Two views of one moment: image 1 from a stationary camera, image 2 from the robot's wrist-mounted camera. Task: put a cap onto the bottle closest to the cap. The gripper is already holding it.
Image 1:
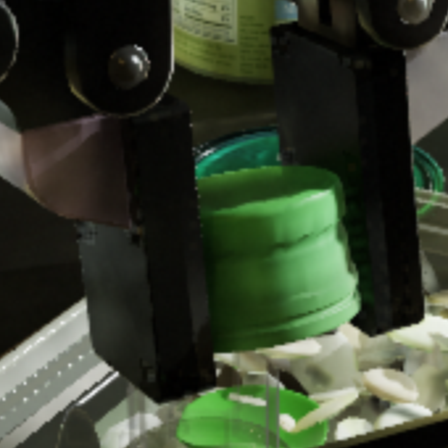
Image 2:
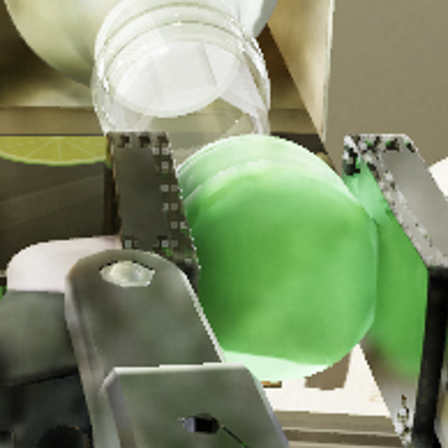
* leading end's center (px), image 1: [262, 322]
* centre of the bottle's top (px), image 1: [204, 377]
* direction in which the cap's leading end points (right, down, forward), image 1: [0.14, 0.96, 0.22]
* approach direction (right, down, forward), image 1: [-0.04, 0.91, 0.42]
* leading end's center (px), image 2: [250, 231]
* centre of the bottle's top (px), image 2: [199, 153]
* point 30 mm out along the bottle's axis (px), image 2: [239, 290]
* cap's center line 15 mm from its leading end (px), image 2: [272, 272]
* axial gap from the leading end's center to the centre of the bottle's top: 0.0094 m
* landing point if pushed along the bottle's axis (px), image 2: [237, 192]
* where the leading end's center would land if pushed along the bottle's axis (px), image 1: [263, 386]

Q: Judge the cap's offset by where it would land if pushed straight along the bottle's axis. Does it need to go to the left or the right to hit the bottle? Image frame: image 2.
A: left

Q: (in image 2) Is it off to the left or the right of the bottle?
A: right

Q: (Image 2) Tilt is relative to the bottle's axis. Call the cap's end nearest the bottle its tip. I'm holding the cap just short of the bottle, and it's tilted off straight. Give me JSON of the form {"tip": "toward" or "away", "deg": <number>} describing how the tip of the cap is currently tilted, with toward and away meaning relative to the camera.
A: {"tip": "away", "deg": 15}

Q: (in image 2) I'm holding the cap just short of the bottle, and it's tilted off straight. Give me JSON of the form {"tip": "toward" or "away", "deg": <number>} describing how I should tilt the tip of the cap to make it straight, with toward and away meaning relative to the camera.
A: {"tip": "toward", "deg": 15}

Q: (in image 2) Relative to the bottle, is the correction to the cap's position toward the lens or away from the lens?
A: Toward the lens

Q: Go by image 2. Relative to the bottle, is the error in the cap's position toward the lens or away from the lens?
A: Away from the lens
